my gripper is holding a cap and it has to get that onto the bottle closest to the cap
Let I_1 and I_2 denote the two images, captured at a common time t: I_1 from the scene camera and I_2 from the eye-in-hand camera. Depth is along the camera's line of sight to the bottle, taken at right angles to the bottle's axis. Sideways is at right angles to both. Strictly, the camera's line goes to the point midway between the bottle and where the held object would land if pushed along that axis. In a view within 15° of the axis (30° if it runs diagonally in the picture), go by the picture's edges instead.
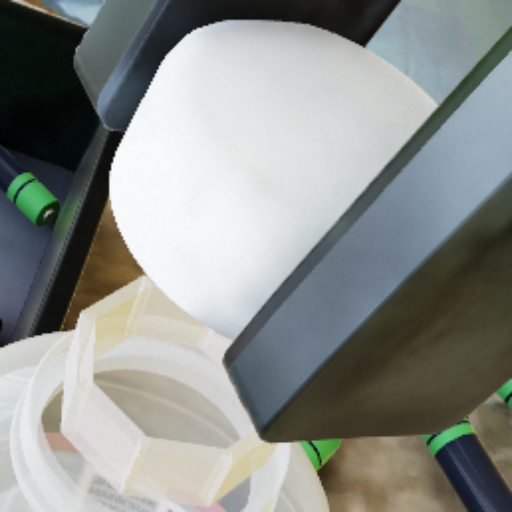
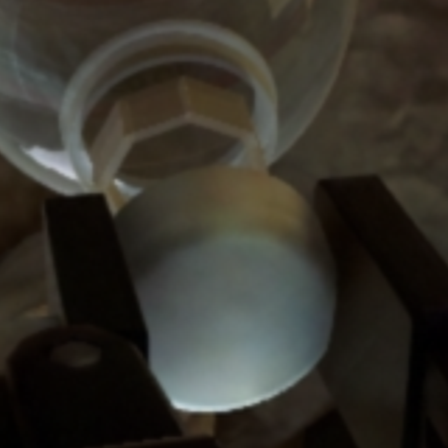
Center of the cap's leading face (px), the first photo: (267, 230)
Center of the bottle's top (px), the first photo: (186, 365)
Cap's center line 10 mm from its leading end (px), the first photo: (328, 135)
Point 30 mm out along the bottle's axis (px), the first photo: (301, 108)
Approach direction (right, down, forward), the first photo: [-0.20, 0.54, 0.82]
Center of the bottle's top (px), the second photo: (183, 186)
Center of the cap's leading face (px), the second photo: (207, 268)
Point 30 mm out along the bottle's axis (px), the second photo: (220, 356)
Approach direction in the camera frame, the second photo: [-0.03, -0.71, 0.70]
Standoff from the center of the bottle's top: 17.6 mm
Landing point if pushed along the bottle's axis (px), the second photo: (186, 174)
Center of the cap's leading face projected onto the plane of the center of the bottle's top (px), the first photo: (204, 364)

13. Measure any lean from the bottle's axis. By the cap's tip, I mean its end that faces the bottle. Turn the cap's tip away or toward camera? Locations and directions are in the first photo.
away

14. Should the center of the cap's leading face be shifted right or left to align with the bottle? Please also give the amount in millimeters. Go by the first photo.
Left, 1.5 mm

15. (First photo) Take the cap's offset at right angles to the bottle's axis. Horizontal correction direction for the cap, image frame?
left

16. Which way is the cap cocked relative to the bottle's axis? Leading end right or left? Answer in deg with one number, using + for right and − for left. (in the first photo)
-6

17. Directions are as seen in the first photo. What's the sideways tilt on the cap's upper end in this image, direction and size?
Right, 6°

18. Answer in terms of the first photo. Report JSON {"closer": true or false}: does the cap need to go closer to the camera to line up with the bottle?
{"closer": true}

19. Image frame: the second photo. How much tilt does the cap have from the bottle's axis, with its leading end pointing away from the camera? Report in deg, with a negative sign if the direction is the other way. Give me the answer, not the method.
7
